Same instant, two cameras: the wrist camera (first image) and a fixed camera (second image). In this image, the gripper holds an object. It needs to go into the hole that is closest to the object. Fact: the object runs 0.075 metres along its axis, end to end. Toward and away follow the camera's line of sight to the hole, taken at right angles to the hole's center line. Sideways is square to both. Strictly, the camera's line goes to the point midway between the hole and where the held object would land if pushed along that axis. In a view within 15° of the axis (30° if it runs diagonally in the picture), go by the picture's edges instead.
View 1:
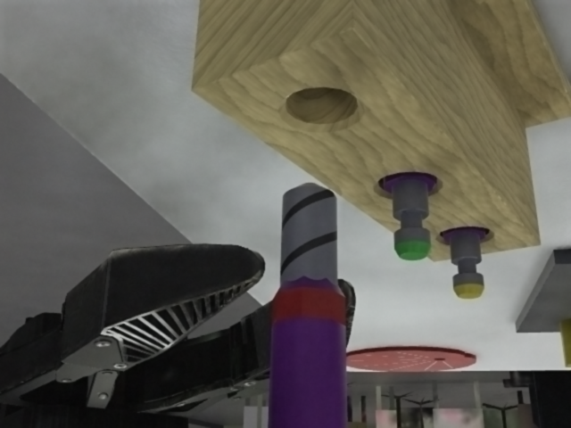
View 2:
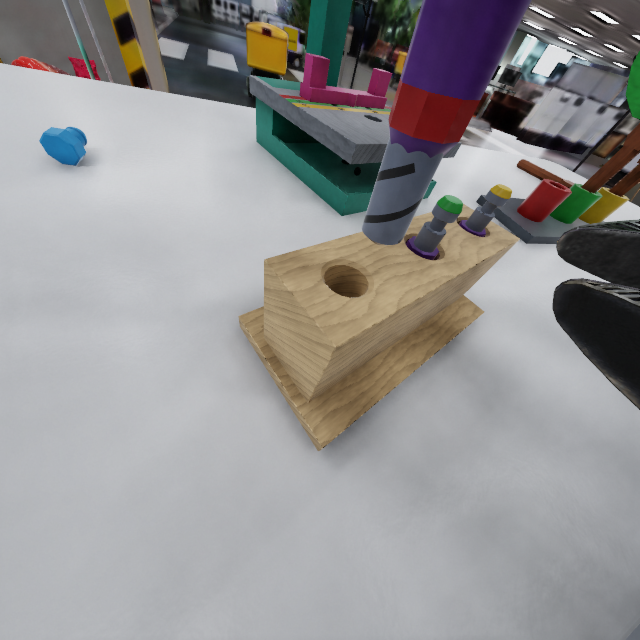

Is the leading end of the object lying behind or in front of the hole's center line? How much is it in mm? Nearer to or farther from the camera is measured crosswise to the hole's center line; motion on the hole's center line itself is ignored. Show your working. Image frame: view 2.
View 2: leading end at (378, 241), hole at (347, 277)
View 1: leading end at (309, 186), hole at (321, 111)
Let g be the gap along the axis, d the offset away from view 2's camera, and s the offset to the right in view 2
s ≈ 4.5 mm
In view 2 it looks 12.8 mm out along the axis: 0.77 g + 0.63 d - 0.02 s = 12.8
In view 1 it looks -2.5 mm across the axis (right is positive): 0.9 d - 0.45 s = -2.5
Solving: g = 17.2 mm, d = -0.5 mm
Final answer: 0.5 mm in front
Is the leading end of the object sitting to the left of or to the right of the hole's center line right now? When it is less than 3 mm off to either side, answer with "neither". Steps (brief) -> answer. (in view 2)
Leading end at (378, 241), hole at (347, 277)
Gap along the axis ≈ 17.1 mm
Pushed straight in, it lands at (359, 283)
Its miss has a component of 12.9 px to the right
Scale that way ≈ 2.85 px/mm
Offset = 12.9 / 2.85 = 4.5 mm
Final answer: Right
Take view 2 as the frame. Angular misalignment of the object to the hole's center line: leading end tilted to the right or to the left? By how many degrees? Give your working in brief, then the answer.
Leading end at (378, 241)
30 mm back along its center line: (433, 103)
If it were straight, that would be at (441, 105)
The difference has a component of 8.7 px to the left
At about 5.32 px/mm, that's 8.7 / 5.32 = 1.6 mm
Its rear end leans asin(1.6 / 30) = 3° that way, so its leading end points to the right
Final answer: 3° right
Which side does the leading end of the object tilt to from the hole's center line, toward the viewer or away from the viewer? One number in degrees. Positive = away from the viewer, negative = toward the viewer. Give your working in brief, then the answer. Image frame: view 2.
Leading end at (378, 241)
30 mm back along its center line: (433, 103)
If it were straight, that would be at (441, 105)
The difference has a component of 0.5 px toward the viewer
At about 0.68 px/mm, that's 0.5 / 0.68 = 0.7 mm
Its rear end leans asin(0.7 / 30) = 1° that way, so its leading end points away from the viewer
Final answer: 1
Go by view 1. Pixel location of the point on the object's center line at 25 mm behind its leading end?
(308, 293)
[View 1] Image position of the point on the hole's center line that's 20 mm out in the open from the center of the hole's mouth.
(320, 191)
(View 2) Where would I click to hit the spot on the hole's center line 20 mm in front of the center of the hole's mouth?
(368, 225)
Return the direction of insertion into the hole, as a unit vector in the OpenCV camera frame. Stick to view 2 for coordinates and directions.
[-0.20, 0.59, 0.78]
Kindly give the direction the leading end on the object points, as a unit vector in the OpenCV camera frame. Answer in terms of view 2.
[-0.14, 0.59, 0.79]
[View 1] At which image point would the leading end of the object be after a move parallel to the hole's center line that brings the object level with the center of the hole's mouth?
(310, 120)
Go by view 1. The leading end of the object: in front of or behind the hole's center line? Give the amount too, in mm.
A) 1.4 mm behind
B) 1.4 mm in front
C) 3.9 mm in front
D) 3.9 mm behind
D
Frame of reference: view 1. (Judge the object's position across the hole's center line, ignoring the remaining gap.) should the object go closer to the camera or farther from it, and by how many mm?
closer to the camera, 3.9 mm
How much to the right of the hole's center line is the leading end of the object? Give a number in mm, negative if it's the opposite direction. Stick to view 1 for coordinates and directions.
-2.4
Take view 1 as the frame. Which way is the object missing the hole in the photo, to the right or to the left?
It's missing it to the left.
